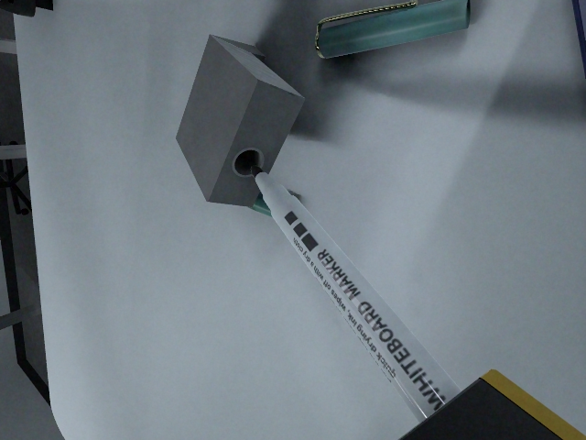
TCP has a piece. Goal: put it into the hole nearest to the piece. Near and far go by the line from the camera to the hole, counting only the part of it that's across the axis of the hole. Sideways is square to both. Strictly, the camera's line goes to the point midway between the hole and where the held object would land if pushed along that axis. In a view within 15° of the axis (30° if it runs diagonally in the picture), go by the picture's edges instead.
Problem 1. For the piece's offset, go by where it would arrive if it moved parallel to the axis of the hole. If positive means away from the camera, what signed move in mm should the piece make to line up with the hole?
-1.7 mm

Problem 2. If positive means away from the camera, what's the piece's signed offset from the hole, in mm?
+1.7 mm

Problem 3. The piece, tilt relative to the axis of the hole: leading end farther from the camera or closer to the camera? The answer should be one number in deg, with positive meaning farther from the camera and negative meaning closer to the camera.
-1

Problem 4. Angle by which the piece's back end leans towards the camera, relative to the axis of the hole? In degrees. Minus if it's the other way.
-1

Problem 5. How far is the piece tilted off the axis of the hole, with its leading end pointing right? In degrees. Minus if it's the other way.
-2

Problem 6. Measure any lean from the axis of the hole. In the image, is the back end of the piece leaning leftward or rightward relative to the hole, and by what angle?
Rightward, 2°

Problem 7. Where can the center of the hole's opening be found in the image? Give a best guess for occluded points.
(248, 162)

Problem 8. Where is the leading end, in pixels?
(252, 166)

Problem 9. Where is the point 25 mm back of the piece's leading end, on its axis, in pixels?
(279, 200)

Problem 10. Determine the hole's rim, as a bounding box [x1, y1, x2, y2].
[234, 149, 261, 175]

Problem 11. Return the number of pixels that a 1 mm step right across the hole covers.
2.4

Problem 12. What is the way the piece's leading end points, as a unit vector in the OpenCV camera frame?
[-0.48, -0.61, 0.63]

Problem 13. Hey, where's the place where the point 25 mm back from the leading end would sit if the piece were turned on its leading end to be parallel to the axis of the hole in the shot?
(277, 201)

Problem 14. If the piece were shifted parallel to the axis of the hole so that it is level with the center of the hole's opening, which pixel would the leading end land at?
(251, 164)
